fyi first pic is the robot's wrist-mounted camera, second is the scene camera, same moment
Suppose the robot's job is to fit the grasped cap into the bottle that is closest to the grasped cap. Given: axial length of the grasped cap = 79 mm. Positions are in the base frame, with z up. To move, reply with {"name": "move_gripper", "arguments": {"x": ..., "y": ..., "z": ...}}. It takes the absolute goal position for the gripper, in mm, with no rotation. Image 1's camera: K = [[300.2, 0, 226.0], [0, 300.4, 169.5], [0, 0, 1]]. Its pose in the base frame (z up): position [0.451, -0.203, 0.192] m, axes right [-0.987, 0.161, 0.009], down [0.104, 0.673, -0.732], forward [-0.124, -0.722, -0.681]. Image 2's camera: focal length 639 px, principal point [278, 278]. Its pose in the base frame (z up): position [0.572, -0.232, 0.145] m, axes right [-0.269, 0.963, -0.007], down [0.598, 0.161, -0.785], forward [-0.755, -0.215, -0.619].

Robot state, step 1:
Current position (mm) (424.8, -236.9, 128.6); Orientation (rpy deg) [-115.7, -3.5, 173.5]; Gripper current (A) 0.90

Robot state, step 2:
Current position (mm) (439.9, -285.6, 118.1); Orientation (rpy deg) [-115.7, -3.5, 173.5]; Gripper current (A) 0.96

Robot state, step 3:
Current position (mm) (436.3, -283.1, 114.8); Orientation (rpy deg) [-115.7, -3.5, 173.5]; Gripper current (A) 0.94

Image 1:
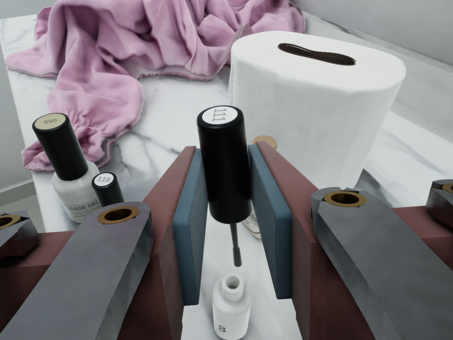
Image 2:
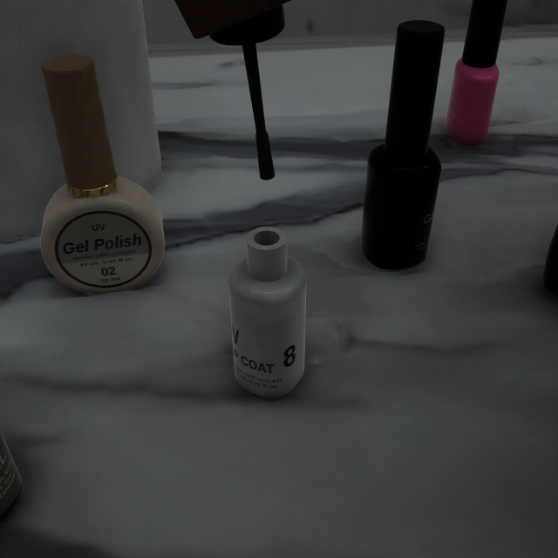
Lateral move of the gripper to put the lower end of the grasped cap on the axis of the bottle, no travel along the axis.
{"name": "move_gripper", "arguments": {"x": 438.4, "y": -283.1, "z": 114.8}}
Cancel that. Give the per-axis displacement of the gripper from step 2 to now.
(-3.6, 2.5, -3.3)
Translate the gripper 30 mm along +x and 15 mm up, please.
{"name": "move_gripper", "arguments": {"x": 466.3, "y": -283.1, "z": 129.8}}
